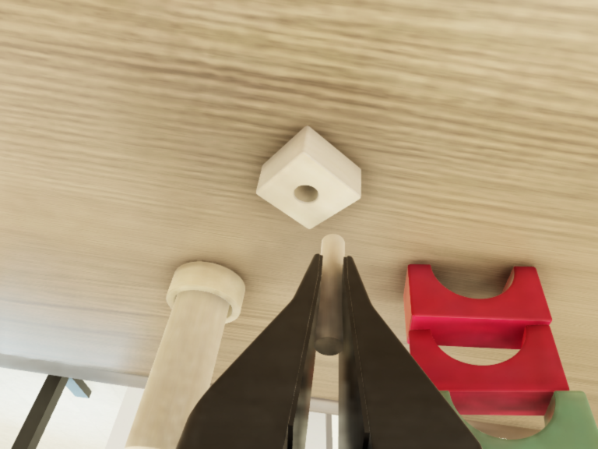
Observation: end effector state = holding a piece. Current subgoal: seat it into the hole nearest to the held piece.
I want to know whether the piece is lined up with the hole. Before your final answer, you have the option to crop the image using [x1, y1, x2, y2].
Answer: [250, 160, 430, 340]
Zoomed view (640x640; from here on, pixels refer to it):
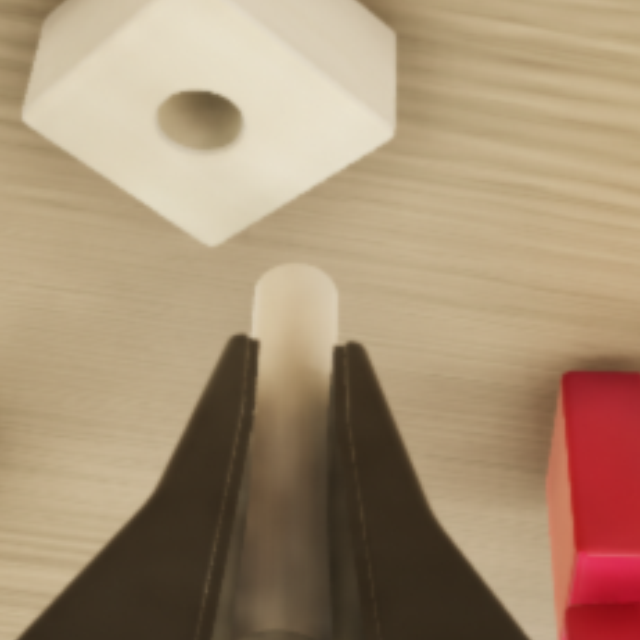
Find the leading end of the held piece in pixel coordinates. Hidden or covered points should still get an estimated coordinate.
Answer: x=296, y=293
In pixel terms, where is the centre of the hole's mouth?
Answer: x=199, y=125
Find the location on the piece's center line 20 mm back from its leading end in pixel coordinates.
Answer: x=290, y=422
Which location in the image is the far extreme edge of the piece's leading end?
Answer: x=292, y=324
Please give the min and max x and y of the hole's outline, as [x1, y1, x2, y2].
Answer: [155, 93, 242, 156]
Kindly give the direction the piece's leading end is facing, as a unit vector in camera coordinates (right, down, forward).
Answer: [0.09, -0.61, 0.79]
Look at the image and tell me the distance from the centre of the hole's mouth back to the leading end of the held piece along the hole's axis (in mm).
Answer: 10 mm
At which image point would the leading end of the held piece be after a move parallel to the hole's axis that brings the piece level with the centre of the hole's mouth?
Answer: x=300, y=225
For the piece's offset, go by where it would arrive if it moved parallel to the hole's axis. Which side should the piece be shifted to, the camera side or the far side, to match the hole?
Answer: The camera side, 14 mm.
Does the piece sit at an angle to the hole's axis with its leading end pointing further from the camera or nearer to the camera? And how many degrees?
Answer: Further, 11°
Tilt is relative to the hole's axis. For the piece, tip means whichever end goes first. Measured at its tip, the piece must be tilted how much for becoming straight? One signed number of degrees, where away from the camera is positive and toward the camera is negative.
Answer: -11°
